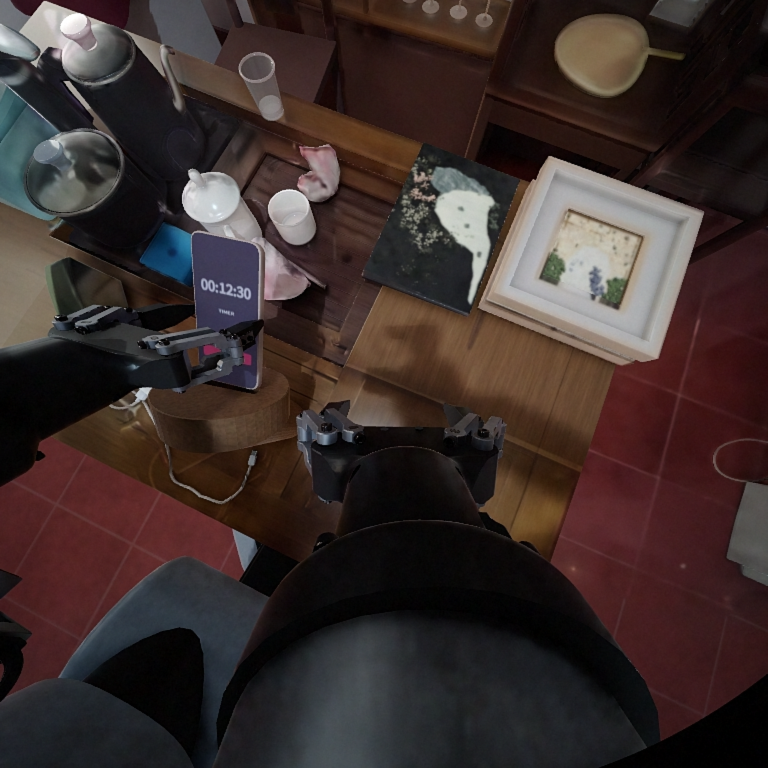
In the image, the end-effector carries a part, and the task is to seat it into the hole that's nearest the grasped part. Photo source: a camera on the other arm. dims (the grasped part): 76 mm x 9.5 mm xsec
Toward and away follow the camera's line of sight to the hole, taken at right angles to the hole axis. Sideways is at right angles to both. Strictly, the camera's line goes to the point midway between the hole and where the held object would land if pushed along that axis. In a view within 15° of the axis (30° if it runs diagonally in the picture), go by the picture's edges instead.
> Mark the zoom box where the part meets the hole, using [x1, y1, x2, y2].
[130, 160, 370, 400]
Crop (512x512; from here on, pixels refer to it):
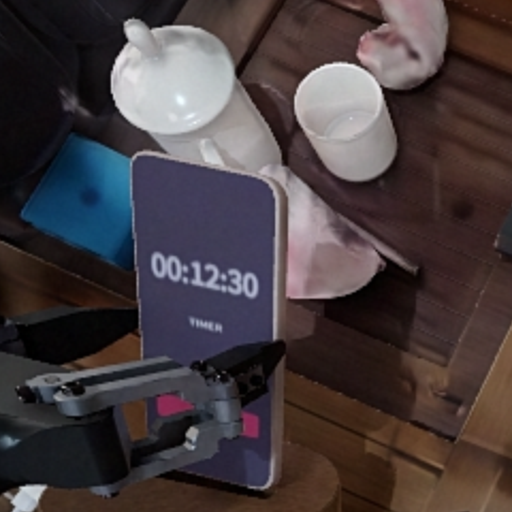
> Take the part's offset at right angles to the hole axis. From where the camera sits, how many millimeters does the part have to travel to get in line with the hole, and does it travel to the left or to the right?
3.9 mm, to the left
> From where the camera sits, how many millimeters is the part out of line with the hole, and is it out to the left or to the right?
3.9 mm, to the right
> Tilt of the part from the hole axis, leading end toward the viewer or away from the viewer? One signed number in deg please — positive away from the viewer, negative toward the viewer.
-3
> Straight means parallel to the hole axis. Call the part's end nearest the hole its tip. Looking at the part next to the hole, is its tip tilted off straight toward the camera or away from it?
Its tip is tilted off toward the camera.
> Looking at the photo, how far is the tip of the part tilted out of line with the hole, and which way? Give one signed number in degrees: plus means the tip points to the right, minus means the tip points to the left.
-4°
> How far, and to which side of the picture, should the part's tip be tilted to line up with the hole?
4° to the right
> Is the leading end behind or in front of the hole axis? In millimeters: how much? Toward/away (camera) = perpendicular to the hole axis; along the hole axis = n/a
Unclear from this view: probably between 12.0 mm in front and 0.0 mm. I'd look again from closer, or from another side.
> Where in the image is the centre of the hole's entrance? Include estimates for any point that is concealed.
(207, 481)
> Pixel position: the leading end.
(215, 477)
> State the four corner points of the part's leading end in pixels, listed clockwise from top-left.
(157, 467), (169, 463), (272, 487), (263, 492)
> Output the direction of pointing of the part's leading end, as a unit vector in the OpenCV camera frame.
[-0.20, 0.92, 0.34]
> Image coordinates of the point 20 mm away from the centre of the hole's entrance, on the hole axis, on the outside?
(203, 450)
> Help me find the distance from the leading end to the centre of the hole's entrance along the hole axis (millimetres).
3.8
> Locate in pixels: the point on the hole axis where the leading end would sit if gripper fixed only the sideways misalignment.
(207, 475)
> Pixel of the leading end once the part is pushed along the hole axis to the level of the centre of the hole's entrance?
(216, 483)
